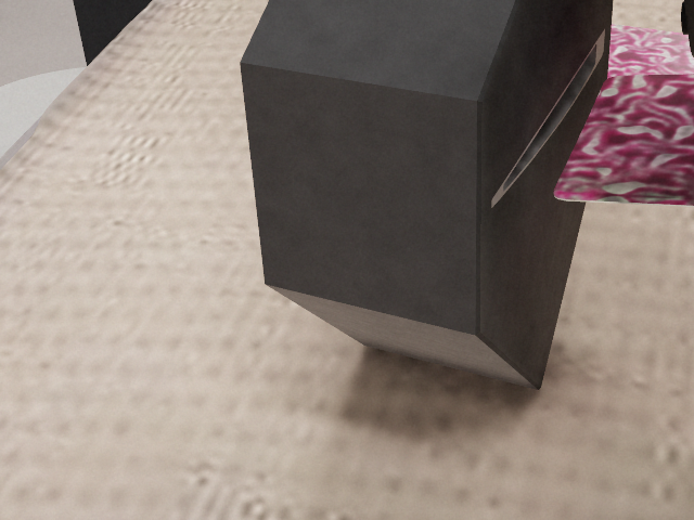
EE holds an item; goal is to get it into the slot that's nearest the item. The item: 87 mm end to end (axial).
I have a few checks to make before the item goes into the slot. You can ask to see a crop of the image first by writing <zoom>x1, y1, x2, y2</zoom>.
<zoom>314, 0, 694, 380</zoom>
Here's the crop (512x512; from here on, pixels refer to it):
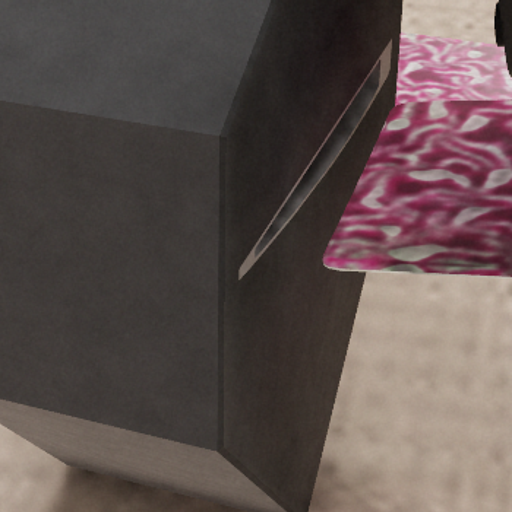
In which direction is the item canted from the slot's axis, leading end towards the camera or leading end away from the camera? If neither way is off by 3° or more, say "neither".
neither
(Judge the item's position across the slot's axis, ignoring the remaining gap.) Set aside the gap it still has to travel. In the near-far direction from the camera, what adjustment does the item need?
Move it nearer the camera.
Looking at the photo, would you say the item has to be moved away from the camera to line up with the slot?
No
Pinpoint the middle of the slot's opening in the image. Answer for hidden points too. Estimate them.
(322, 162)
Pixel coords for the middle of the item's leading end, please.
(358, 179)
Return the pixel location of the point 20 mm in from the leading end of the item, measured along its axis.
(486, 183)
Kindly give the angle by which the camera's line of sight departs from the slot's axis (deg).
75.4°
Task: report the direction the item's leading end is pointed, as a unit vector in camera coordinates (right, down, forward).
[-0.92, -0.07, 0.38]
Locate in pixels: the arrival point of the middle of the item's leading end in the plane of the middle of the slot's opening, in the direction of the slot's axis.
(322, 173)
